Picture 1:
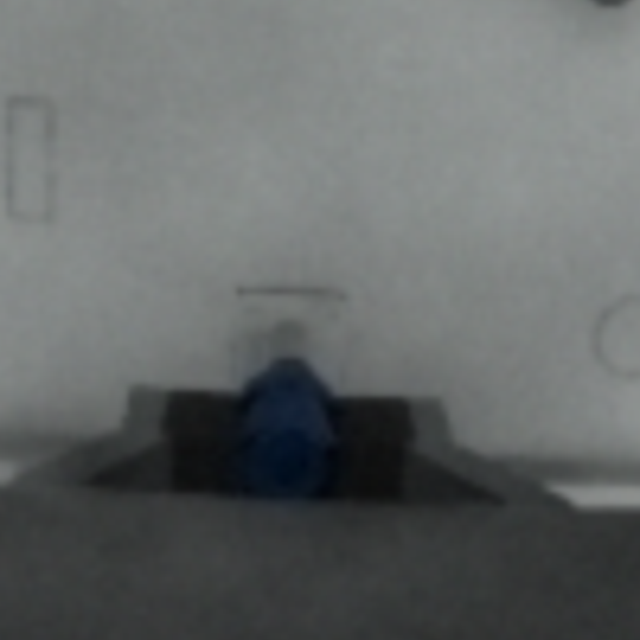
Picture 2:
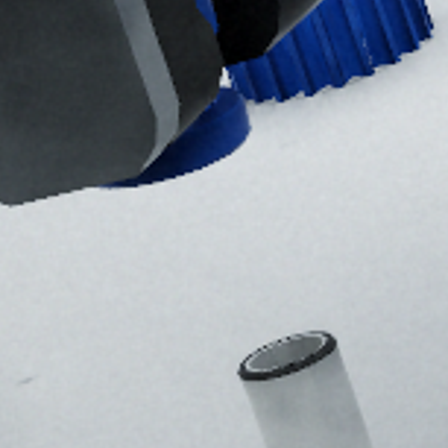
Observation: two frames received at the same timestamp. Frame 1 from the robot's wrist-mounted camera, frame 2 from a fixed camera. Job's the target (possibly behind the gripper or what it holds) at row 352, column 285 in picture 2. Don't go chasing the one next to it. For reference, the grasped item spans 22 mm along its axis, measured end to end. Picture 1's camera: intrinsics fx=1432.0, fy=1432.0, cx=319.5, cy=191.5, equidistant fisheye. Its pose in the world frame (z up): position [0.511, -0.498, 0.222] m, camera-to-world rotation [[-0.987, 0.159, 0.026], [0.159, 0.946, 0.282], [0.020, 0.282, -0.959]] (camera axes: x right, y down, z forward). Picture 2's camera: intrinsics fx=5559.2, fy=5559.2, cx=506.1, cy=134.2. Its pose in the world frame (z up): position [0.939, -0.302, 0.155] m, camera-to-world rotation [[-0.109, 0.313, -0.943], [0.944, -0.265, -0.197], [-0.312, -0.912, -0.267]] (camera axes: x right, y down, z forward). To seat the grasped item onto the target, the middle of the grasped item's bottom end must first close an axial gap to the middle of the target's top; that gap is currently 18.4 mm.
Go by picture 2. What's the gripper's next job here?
Swing the grasped item's back end 4° left, pivoting on its leading end. Move the grasped item 3.8 mm right and 1.1 mm towards the camera. Then push it straight on.
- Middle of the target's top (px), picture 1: (289, 384)
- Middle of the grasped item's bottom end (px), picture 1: (284, 412)
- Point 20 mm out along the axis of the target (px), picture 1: (289, 443)
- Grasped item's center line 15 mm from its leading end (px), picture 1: (286, 470)
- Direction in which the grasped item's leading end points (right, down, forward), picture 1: [-0.03, -0.35, 0.94]
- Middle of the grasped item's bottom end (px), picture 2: (164, 156)
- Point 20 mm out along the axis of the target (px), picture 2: (204, 124)
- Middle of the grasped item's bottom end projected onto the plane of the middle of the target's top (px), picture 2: (239, 364)
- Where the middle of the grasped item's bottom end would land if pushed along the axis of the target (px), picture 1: (285, 360)
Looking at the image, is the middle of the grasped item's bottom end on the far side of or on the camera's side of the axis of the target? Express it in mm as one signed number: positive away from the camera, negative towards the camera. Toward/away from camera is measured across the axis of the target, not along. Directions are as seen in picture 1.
-3.9
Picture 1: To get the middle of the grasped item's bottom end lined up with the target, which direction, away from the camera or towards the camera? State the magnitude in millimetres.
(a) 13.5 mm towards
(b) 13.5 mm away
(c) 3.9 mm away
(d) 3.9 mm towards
c
